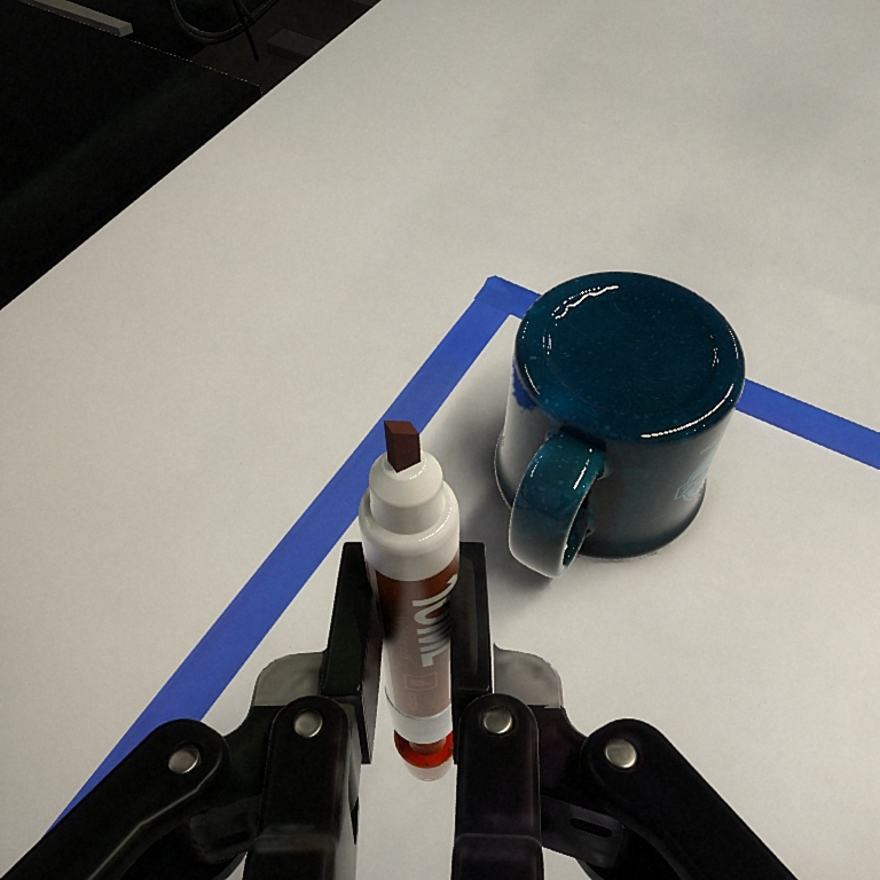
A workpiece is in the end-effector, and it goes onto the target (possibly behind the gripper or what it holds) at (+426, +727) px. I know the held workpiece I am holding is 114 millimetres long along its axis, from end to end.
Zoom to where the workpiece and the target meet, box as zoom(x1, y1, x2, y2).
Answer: zoom(340, 620, 500, 780)
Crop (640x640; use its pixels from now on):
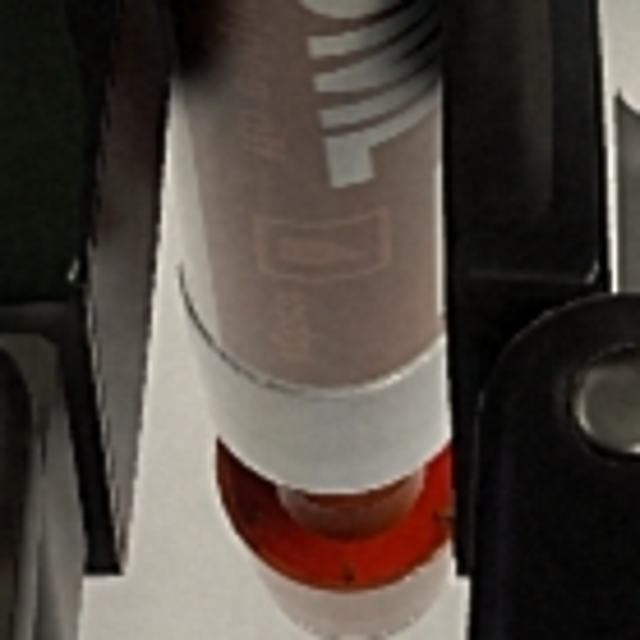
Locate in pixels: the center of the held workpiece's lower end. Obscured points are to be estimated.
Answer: (337, 354)
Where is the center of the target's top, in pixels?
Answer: (346, 429)
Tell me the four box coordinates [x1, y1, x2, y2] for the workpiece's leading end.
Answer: [195, 220, 479, 496]
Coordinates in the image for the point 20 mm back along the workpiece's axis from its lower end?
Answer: (327, 226)
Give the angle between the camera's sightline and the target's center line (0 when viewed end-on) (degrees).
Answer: 18
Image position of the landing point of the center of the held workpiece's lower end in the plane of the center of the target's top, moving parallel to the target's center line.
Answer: (347, 472)
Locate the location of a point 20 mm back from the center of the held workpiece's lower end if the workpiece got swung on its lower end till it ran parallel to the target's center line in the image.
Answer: (327, 241)
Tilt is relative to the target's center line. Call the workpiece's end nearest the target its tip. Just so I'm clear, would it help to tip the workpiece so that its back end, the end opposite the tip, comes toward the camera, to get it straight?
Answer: Yes
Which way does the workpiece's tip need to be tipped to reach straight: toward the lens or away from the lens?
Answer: Away from the lens, by 3°.
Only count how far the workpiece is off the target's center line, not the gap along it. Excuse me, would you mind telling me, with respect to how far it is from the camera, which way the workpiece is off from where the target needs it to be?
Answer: Too near the camera
